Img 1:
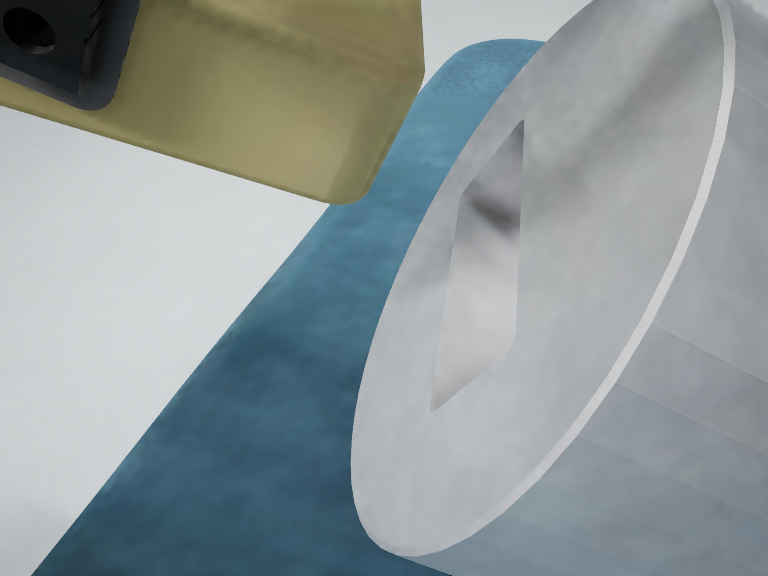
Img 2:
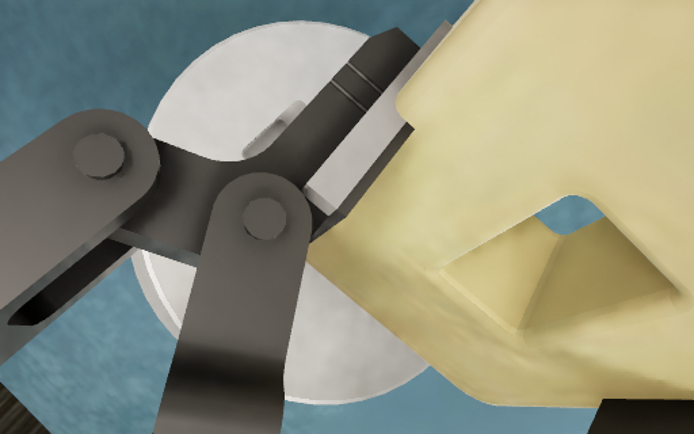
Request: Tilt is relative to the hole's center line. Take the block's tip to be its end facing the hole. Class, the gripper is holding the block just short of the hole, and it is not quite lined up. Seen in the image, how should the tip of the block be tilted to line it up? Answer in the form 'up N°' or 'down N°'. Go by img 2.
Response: up 9°

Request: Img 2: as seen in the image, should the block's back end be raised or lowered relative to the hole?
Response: it should be lowered.

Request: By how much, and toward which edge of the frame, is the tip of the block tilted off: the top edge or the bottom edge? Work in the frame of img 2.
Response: 9° toward the bottom edge

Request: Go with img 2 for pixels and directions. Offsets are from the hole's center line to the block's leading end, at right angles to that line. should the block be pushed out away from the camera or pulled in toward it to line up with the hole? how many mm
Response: pushed out away from the camera, 6.0 mm

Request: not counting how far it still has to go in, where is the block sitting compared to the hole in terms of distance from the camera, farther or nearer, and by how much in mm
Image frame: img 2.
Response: nearer, 6.0 mm

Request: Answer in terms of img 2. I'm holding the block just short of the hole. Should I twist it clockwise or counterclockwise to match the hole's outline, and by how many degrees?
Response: Clockwise, 3 degrees.

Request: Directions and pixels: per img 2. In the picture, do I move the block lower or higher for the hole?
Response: Move it higher in the picture.

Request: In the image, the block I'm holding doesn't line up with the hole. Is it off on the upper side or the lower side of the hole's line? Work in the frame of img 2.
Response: lower
